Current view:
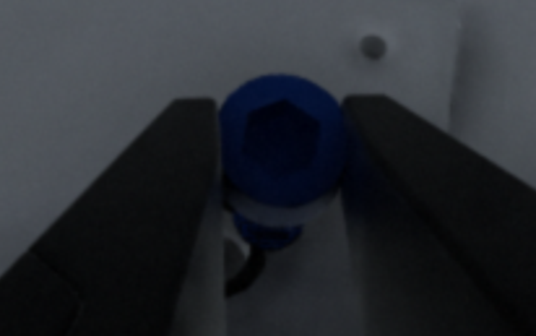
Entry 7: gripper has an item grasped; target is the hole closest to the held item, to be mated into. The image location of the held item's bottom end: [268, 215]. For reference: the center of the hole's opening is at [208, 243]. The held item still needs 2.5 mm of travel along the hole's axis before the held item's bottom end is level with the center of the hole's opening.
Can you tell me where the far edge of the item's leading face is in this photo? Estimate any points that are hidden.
[269, 179]

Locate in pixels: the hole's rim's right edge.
[250, 246]

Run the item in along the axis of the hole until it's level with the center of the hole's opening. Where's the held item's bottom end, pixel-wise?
[267, 224]

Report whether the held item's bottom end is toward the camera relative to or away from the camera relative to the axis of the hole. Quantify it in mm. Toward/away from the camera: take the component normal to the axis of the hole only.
2.7 mm away

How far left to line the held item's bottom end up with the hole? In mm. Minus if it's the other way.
6.5

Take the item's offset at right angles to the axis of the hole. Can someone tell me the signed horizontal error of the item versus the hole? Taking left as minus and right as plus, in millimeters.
+6.5 mm

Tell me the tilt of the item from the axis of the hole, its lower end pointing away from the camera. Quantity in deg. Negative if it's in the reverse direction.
8

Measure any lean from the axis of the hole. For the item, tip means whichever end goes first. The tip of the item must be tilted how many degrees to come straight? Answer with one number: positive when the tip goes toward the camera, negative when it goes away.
+8°
